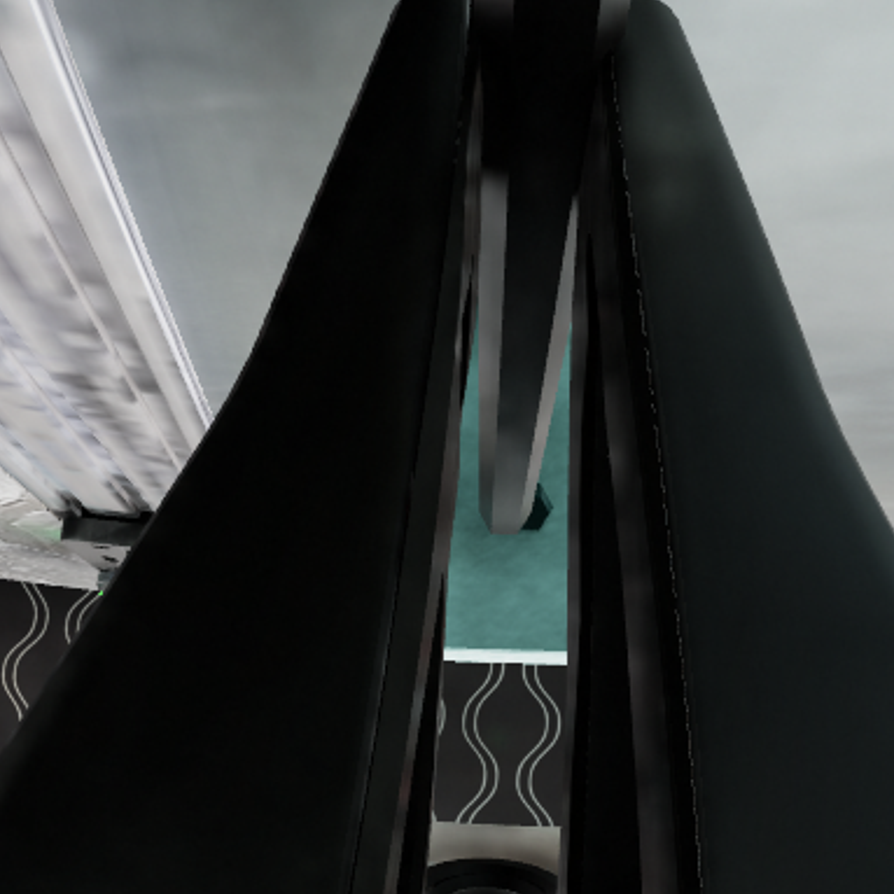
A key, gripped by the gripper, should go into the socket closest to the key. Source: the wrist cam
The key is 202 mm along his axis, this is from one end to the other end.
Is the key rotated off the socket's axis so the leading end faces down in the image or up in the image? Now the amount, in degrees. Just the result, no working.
0.9 degrees up
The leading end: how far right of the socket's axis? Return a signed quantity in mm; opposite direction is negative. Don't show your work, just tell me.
-3.7
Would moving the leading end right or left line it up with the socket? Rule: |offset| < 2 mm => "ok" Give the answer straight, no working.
Right
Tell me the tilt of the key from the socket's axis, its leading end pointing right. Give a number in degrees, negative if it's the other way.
-3.3
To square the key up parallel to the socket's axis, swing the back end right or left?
Left
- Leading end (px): (504, 512)
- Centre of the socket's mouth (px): (525, 506)
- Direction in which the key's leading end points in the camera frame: [0.09, 0.41, 0.91]
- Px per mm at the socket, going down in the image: 5.5
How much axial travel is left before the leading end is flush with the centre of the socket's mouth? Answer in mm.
Can't tell exactly when looking along the axis: probably 0 to 19 mm. A side view would help.
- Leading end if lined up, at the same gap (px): (525, 505)
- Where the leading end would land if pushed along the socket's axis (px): (505, 513)
